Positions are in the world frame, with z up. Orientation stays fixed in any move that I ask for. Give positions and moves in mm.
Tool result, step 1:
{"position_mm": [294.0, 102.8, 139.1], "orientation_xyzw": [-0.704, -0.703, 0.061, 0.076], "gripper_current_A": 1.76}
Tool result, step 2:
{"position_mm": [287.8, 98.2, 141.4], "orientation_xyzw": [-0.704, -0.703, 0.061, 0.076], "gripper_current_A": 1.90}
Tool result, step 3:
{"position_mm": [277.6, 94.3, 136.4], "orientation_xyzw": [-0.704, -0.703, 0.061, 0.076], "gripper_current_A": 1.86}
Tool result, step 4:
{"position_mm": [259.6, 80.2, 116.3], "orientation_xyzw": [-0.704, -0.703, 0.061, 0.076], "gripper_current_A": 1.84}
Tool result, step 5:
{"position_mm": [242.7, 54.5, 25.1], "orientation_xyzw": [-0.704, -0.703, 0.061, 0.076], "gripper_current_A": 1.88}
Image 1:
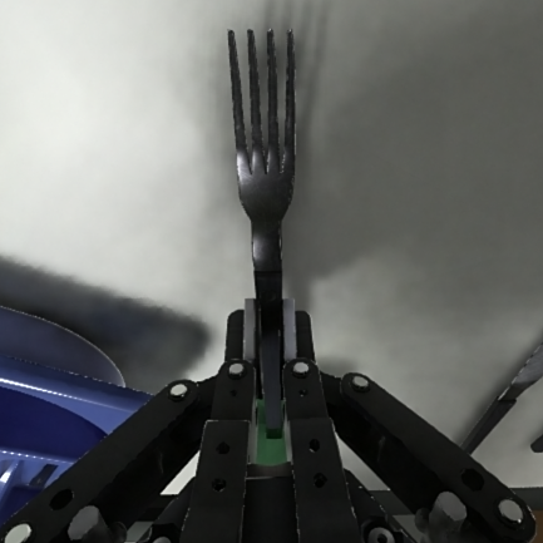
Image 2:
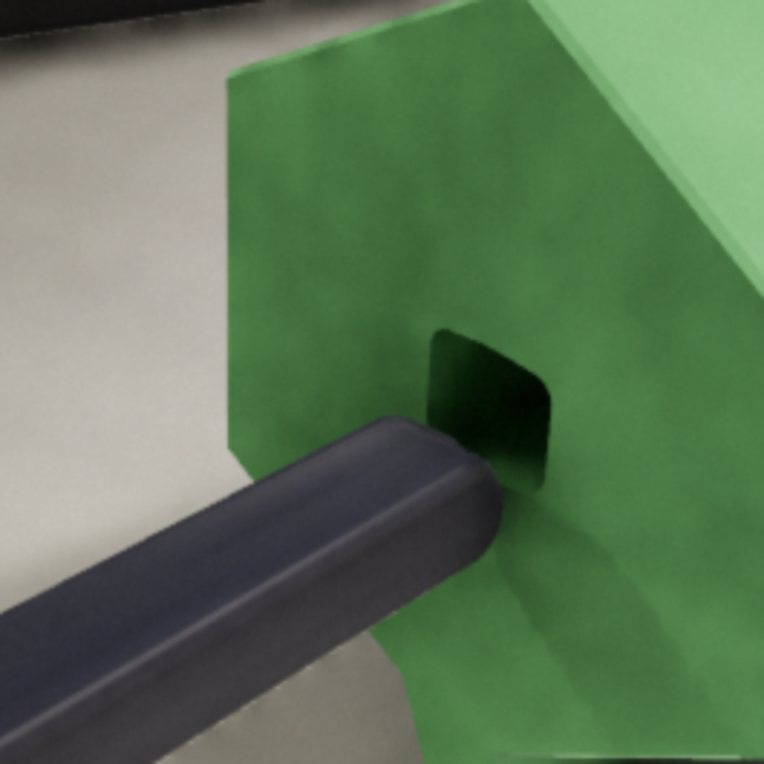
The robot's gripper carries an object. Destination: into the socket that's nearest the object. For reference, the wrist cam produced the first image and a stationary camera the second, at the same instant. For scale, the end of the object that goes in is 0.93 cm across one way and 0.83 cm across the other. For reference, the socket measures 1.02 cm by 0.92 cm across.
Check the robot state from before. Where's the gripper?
[242.7, 54.5, 25.1]

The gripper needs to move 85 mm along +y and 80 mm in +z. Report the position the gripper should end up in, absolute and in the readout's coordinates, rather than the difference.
[242.7, 139.5, 105.1]

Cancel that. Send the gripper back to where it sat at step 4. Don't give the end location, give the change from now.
[16.9, 25.7, 91.2]
